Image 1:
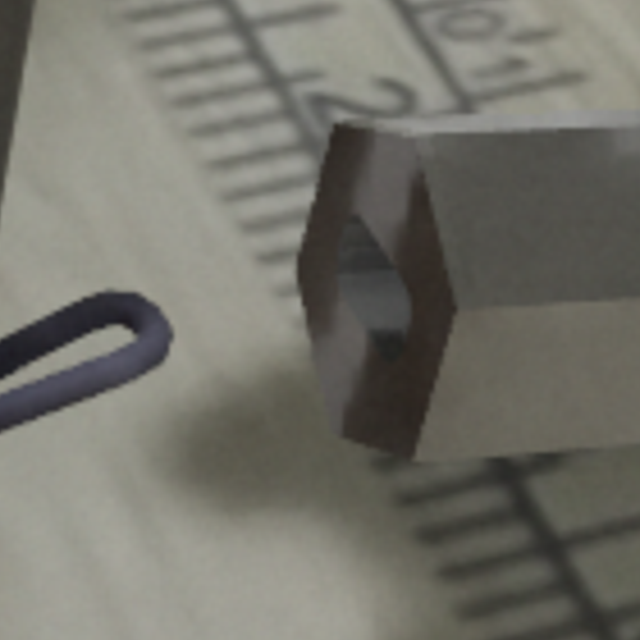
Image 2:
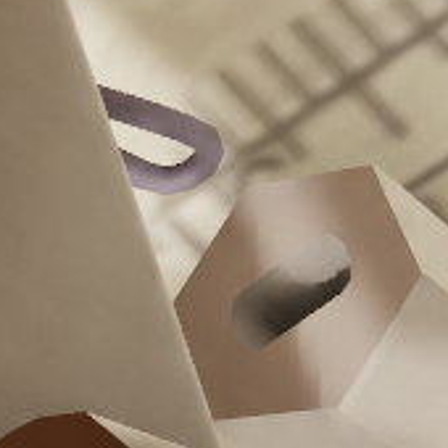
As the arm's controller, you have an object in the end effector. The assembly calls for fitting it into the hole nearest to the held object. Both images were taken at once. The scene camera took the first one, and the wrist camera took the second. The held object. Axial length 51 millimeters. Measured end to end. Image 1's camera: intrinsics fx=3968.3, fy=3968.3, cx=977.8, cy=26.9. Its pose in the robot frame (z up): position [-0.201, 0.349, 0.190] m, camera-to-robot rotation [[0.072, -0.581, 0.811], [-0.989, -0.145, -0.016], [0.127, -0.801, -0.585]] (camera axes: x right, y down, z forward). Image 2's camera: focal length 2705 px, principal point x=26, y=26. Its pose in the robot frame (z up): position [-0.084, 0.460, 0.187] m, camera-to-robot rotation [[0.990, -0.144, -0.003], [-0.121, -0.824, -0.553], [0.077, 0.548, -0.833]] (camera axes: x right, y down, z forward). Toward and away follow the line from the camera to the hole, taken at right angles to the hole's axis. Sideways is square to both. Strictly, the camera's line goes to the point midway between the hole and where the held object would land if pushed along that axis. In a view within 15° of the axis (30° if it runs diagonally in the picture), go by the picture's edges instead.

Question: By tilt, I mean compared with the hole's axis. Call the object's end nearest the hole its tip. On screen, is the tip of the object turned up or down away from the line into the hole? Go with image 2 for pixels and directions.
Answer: up
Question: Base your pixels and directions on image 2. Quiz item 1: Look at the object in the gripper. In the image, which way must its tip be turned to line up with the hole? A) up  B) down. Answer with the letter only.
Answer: B
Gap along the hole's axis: 8.5 mm
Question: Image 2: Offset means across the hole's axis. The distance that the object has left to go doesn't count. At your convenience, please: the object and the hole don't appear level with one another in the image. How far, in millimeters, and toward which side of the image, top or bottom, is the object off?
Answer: Toward the top, 2.4 mm
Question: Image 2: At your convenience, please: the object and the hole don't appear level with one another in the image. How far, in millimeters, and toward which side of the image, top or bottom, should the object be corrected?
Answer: Toward the bottom, 2.4 mm
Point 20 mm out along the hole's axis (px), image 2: x=57, y=111
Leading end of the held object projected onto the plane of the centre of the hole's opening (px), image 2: x=306, y=244
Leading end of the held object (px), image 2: x=214, y=170
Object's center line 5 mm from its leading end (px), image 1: x=65, y=357
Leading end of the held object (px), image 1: x=161, y=313
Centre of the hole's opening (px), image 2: x=290, y=292
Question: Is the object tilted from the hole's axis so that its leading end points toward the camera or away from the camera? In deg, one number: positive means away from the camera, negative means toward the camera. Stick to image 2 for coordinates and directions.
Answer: -15
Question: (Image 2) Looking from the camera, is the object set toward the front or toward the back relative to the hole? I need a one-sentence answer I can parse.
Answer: It is set toward the back.
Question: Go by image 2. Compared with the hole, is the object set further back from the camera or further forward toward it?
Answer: Further back
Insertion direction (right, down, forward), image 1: [0.82, -0.02, 0.57]
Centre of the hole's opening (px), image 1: x=372, y=288
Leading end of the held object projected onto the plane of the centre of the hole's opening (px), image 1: x=346, y=302
